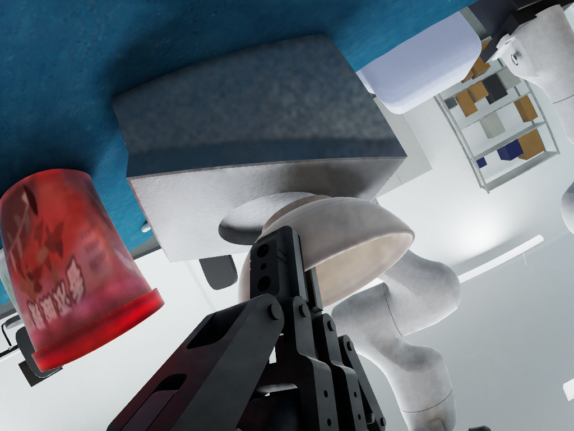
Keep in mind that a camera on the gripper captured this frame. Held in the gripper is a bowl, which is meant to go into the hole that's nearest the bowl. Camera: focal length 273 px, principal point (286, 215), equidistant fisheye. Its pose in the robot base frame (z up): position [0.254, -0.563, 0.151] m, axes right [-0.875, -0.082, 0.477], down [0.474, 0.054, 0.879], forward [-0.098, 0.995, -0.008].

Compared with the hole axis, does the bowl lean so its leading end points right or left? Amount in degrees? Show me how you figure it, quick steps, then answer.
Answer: Leading end at (299, 221)
50 mm back along its center line: (331, 284)
If it were straight, that would be at (319, 289)
The difference has a component of 12.4 px right
At about 1.57 px/mm, that's 12.4 / 1.57 = 7.9 mm
Its back end leans asin(7.9 / 50) = 9° that way, so its leading end points left
=> left, 9 degrees
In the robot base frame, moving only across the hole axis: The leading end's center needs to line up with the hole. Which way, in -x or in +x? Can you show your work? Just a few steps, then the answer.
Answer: Move right ≈ -18.4 mm, along [-0.97, -0.08, 0.23]
Move away from the camera ≈ 5.4 mm, along [0.02, 0.91, 0.41]
x: -18.4 × -0.97 + 5.4 × 0.02 = 18.0 mm
=> +x
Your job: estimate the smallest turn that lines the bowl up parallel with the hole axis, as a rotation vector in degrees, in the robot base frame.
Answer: [-4, 8, 5]
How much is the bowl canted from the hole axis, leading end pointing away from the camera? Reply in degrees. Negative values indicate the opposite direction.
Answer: 5
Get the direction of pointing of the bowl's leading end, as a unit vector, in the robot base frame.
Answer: [-0.08, 0.48, -0.87]
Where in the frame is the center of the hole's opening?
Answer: (273, 222)
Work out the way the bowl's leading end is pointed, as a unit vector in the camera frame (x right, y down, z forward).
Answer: [-0.38, -0.78, 0.50]
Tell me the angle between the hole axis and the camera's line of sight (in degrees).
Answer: 65 degrees
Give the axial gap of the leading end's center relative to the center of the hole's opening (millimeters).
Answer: 7.0 mm
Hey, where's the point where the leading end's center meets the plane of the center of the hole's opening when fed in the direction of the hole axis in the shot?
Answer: (296, 212)
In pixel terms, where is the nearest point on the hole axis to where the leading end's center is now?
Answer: (275, 231)
